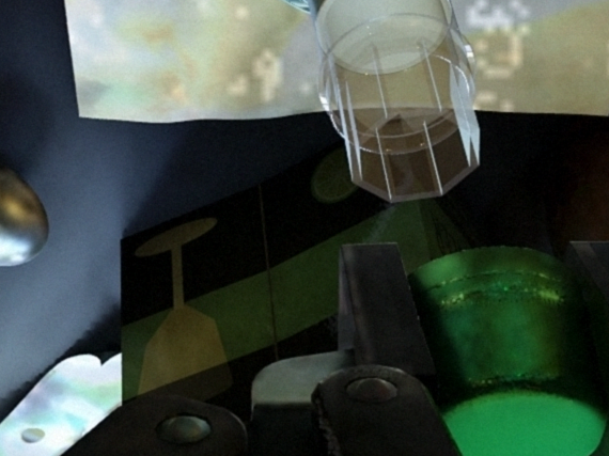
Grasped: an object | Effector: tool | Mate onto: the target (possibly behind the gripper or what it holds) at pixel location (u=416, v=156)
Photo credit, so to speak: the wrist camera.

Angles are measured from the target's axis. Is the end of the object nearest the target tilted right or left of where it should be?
right
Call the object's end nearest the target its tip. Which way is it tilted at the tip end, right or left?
right
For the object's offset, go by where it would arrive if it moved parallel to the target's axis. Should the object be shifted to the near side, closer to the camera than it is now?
No
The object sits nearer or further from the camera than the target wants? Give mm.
Nearer, 7 mm.
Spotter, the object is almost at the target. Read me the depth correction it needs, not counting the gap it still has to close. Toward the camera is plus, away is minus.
-7 mm
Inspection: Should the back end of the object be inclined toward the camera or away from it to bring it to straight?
The back end should be inclined 3° toward the camera.
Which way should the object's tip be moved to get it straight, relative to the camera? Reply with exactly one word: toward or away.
away
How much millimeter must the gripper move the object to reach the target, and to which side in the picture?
4 mm to the left
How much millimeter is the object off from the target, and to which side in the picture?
4 mm to the right
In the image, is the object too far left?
No
